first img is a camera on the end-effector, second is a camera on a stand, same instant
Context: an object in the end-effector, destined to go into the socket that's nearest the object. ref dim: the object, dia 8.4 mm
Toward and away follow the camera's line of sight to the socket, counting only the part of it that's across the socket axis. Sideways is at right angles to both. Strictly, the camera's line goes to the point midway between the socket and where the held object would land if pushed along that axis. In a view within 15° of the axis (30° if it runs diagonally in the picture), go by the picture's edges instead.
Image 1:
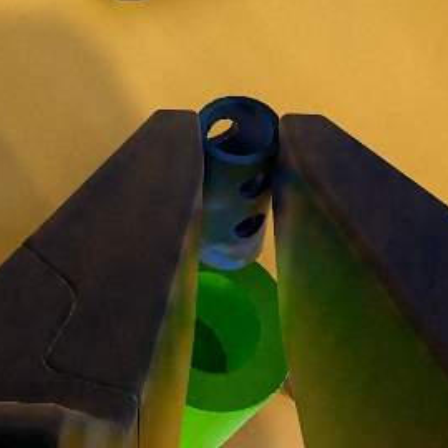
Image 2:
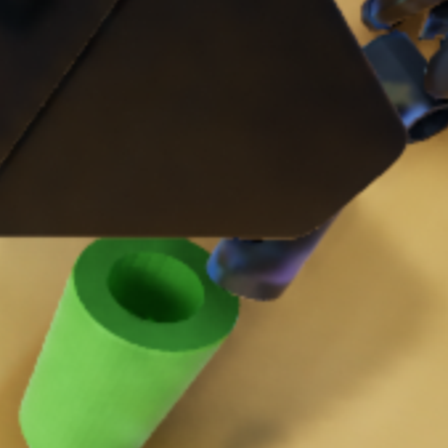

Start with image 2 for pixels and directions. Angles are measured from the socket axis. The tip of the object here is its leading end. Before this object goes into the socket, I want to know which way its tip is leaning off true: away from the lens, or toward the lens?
Toward the lens
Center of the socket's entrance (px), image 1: (210, 321)
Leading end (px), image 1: (225, 237)
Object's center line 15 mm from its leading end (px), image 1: (236, 148)
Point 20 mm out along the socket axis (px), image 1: (279, 235)
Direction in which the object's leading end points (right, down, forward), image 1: [-0.01, 0.70, 0.72]
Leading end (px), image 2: (242, 280)
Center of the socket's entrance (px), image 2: (155, 286)
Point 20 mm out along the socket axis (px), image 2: (235, 141)
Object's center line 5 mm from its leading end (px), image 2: (266, 242)
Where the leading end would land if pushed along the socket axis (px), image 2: (232, 294)
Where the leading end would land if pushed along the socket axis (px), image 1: (218, 247)

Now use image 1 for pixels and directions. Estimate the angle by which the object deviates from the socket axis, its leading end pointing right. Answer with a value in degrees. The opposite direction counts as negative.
16

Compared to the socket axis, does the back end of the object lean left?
Yes
